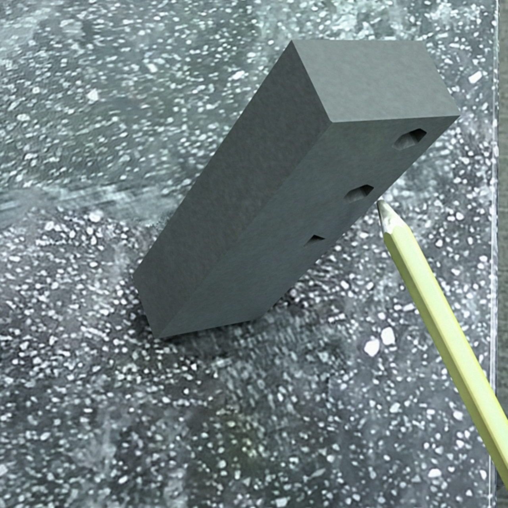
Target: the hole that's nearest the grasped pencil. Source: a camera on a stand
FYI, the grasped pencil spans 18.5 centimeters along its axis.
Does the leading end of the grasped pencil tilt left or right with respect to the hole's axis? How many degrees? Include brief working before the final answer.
Leading end at (379, 200)
50 mm back along its center line: (458, 358)
If it were straight, that would be at (455, 358)
The difference has a component of 2.9 px right
At about 3.79 px/mm, that's 2.9 / 3.79 = 0.8 mm
Its rear end leans asin(0.8 / 50) = 1° that way, so its leading end points left
=> Left, 1°
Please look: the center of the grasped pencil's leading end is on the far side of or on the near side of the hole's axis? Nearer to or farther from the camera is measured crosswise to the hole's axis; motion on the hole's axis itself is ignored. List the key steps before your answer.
Leading end at (379, 200), hole at (357, 194)
Gap along the axis ≈ 6.6 mm
Pushed straight in, it lands at (370, 181)
Its miss has a component of 5.9 px to the near side
Scale that way ≈ 1.27 px/mm
Offset = 5.9 / 1.27 = 4.6 mm
=> Near side
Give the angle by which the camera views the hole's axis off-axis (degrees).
68°
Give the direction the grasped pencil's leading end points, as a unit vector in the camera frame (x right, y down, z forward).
[-0.37, -0.86, 0.35]
